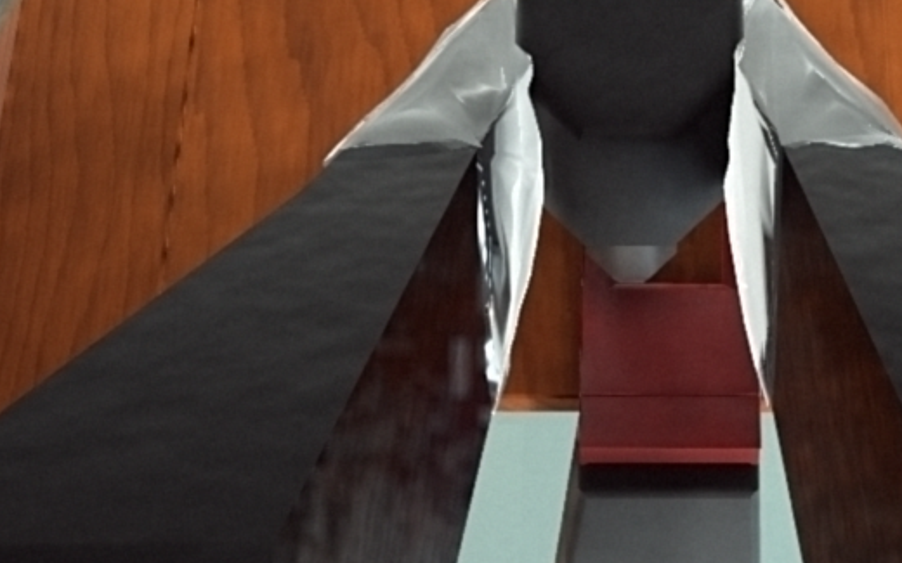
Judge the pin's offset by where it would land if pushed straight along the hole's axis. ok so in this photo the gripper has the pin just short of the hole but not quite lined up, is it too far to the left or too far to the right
too far to the left
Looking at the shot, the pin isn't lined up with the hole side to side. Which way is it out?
Left
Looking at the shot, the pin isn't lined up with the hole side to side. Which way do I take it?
Right
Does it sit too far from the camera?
No.
